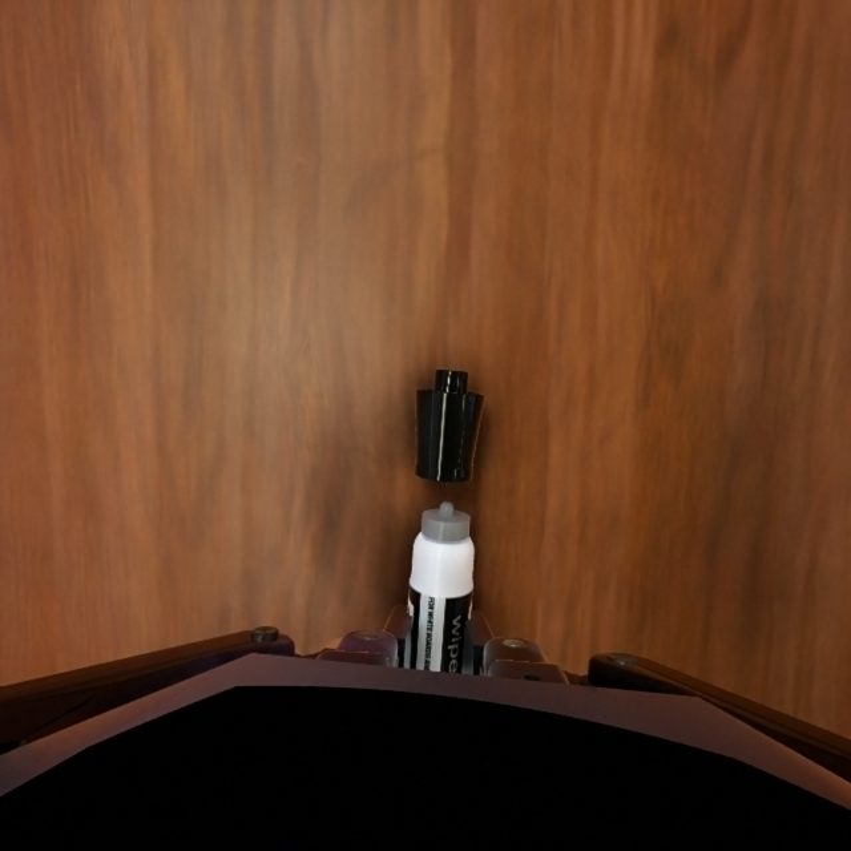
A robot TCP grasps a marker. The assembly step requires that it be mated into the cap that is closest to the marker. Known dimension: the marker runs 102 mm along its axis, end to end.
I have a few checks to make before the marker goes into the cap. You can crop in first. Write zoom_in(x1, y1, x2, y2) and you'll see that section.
zoom_in(330, 410, 580, 660)
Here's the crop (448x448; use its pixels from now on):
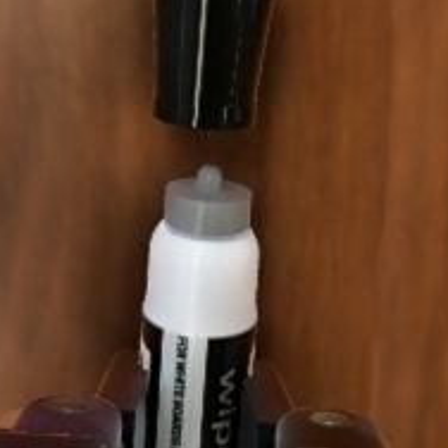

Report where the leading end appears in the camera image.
(210, 165)

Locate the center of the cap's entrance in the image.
(202, 119)

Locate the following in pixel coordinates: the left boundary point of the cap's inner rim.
(155, 114)

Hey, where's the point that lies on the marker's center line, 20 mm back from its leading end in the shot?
(201, 293)

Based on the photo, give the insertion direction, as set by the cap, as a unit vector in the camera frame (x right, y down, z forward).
[0.08, -0.99, -0.10]

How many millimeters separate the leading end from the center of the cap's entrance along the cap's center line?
7 mm

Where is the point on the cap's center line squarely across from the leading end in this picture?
(198, 163)

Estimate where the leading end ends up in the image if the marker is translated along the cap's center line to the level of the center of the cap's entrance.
(214, 120)

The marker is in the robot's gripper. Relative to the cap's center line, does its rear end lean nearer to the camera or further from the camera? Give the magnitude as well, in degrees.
0 degrees

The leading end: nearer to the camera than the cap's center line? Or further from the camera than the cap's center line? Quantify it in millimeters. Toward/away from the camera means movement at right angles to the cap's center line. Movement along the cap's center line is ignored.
0 mm

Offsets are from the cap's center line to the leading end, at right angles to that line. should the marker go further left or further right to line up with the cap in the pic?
further left

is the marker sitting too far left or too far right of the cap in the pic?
too far right
